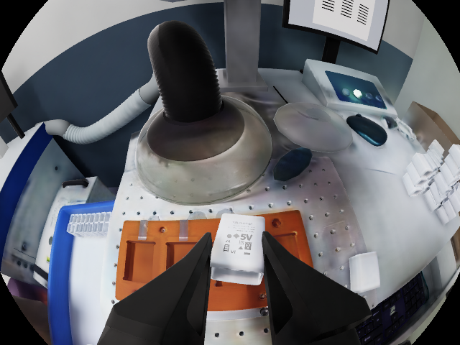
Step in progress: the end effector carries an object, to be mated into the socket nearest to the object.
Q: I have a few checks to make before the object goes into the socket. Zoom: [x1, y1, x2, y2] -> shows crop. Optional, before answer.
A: [190, 200, 310, 320]
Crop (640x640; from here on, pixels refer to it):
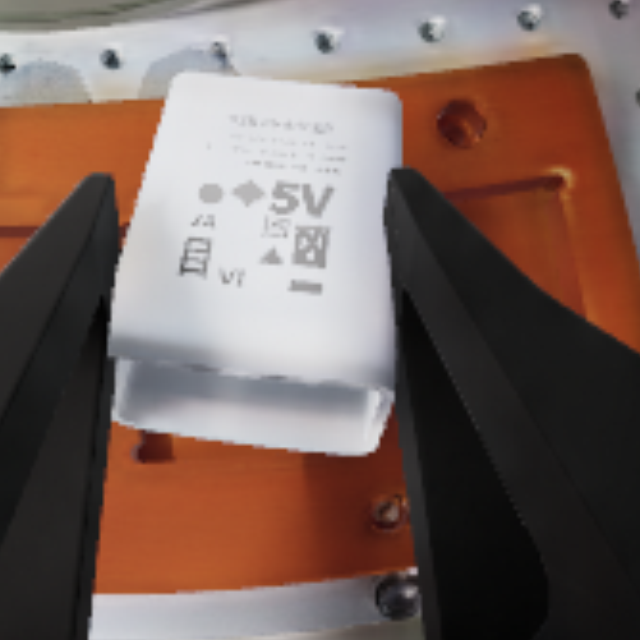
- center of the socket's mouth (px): [229, 334]
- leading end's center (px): [263, 297]
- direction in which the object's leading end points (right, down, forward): [0.02, 0.84, 0.55]
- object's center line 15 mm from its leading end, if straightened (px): [267, 277]
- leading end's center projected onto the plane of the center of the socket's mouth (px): [256, 334]
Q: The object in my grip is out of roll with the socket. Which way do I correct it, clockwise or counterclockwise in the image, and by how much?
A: Counterclockwise, by 13°.
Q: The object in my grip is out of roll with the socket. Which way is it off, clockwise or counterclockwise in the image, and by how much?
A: Clockwise, by 13°.
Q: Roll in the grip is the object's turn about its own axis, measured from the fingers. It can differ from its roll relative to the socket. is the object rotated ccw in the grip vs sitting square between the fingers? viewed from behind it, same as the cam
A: no
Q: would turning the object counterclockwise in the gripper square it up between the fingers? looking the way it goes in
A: yes
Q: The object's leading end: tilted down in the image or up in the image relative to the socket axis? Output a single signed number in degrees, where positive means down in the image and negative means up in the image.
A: 19
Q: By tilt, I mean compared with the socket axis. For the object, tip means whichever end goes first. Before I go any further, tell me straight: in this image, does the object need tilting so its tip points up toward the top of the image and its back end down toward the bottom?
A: Yes
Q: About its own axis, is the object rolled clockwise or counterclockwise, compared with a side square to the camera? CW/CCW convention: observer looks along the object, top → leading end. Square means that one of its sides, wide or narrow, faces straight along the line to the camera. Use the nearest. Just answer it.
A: clockwise
